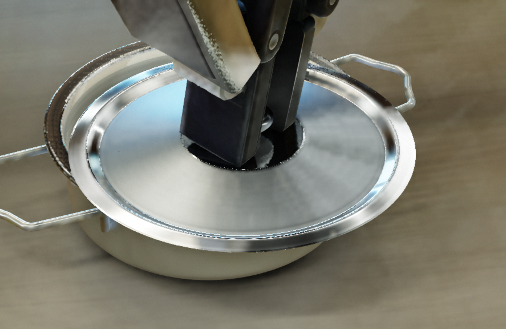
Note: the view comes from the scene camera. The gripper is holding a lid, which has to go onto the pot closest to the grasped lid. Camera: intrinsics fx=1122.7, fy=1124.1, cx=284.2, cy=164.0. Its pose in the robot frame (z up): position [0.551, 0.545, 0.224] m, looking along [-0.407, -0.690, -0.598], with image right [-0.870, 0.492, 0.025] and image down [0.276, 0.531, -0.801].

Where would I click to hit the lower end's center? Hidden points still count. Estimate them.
[243, 147]

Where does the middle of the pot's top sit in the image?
[209, 113]

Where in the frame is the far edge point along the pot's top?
[211, 30]

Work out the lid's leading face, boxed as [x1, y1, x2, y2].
[72, 61, 411, 256]

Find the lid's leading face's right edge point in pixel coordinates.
[410, 146]

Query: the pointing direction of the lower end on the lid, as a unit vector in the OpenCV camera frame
[-0.03, 0.81, 0.58]

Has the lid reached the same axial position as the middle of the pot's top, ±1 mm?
No

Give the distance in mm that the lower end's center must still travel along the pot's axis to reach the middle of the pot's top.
4.2 mm

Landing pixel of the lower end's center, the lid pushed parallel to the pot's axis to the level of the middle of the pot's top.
[242, 158]

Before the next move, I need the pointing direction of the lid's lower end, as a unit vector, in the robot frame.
[0.01, 0.02, -1.00]

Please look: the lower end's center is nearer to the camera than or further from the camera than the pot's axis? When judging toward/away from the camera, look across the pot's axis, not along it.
Nearer

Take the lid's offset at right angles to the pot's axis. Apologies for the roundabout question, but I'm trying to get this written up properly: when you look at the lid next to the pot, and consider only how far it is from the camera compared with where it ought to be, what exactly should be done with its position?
Move it farther from the camera

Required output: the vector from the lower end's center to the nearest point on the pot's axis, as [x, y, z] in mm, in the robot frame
[-2.0, -25.3, 0.0]

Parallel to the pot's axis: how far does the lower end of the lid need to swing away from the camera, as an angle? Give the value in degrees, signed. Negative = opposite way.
1.2

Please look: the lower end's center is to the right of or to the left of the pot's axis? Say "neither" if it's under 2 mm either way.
Right

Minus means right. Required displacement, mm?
9.7 mm

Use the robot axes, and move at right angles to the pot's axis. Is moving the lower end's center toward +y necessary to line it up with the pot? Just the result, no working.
No

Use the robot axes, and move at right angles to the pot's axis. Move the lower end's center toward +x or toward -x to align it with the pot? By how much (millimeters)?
2.0 mm -x

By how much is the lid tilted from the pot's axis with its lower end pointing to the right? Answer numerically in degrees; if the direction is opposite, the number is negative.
-0.1

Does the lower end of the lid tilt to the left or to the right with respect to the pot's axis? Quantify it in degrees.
0.1 degrees left

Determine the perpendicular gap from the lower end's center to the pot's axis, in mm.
25.4
